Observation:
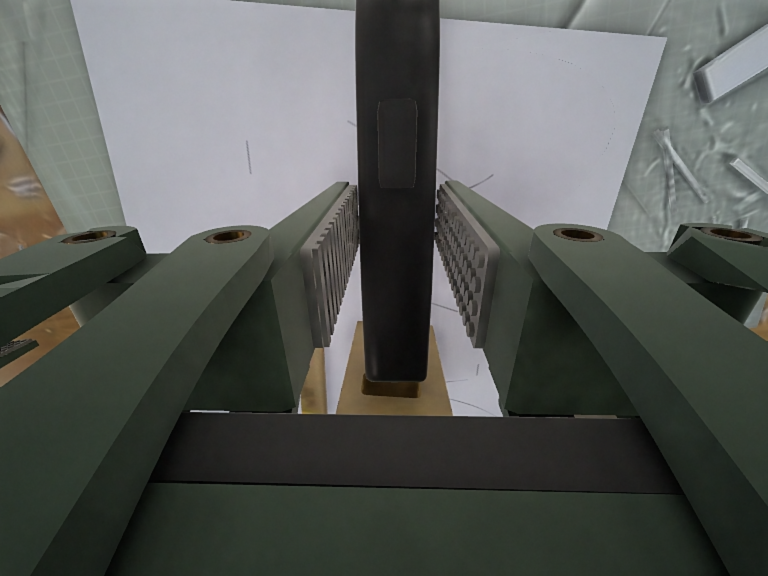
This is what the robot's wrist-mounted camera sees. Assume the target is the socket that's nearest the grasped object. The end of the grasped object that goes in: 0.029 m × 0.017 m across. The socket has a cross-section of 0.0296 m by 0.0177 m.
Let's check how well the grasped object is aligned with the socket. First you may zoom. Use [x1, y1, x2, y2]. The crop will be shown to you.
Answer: [240, 150, 570, 480]
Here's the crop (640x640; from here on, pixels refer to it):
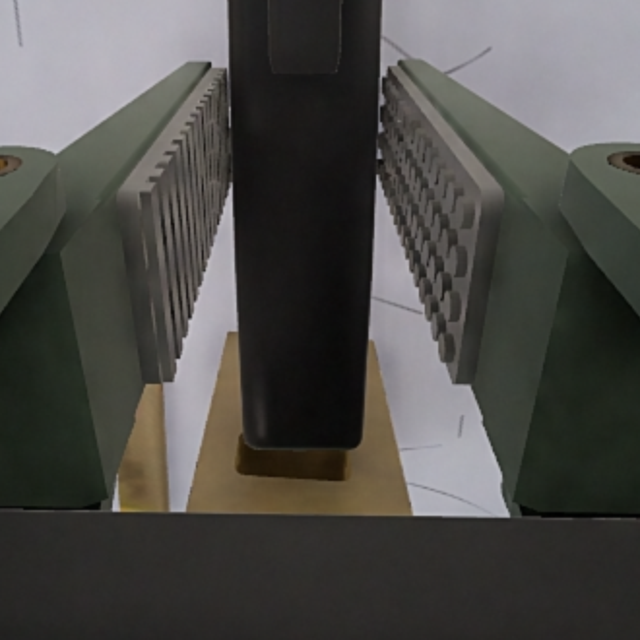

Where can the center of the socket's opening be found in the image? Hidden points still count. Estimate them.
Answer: x=293, y=454

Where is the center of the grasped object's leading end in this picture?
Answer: x=302, y=428

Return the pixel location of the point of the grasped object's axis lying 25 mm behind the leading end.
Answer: x=302, y=345

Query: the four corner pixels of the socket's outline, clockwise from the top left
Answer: x=239, y=430, x=348, y=437, x=353, y=482, x=232, y=474

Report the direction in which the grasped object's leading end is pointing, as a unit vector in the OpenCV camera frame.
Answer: [0.02, 0.89, 0.45]

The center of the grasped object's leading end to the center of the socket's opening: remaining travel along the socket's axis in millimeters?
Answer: 9.5 mm

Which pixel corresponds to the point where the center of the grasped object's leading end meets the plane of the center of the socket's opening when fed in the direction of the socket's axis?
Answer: x=300, y=459

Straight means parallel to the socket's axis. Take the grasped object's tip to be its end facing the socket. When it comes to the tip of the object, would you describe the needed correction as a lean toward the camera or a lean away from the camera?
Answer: Toward

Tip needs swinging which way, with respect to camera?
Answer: Toward the camera.

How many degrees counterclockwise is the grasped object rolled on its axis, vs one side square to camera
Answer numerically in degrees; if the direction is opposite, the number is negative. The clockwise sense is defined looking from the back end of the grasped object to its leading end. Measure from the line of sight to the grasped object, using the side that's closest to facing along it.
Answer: 0.5

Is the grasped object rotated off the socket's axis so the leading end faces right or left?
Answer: right
